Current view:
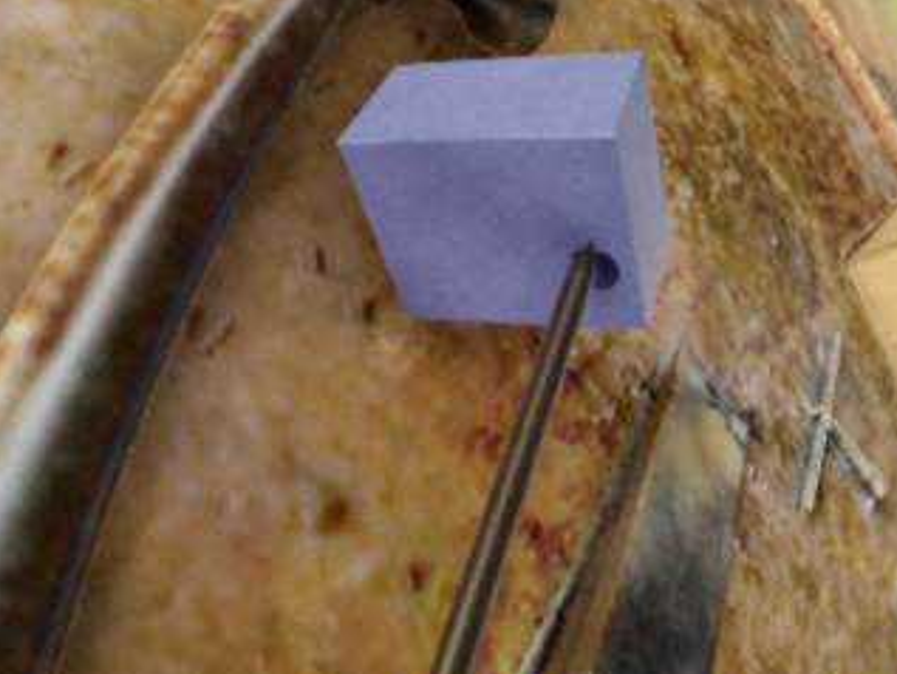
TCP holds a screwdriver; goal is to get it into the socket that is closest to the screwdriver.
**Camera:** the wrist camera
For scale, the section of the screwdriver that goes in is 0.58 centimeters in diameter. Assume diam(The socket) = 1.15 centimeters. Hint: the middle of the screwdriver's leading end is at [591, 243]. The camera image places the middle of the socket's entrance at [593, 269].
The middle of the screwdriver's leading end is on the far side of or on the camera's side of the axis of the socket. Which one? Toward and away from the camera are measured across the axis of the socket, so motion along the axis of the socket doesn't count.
camera's side
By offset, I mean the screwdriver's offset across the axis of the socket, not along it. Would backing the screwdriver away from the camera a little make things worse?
No
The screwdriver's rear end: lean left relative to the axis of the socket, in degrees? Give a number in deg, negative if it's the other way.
0
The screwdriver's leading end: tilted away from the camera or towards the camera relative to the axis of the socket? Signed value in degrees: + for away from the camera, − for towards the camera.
0
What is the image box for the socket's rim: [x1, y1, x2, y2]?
[566, 249, 620, 289]
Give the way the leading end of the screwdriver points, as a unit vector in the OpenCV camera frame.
[0.20, -0.67, 0.72]
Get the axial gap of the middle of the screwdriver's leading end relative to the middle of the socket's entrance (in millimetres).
1
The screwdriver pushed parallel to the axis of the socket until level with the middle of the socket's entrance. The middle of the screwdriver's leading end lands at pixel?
[592, 241]
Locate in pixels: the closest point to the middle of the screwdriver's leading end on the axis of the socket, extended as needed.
[592, 272]
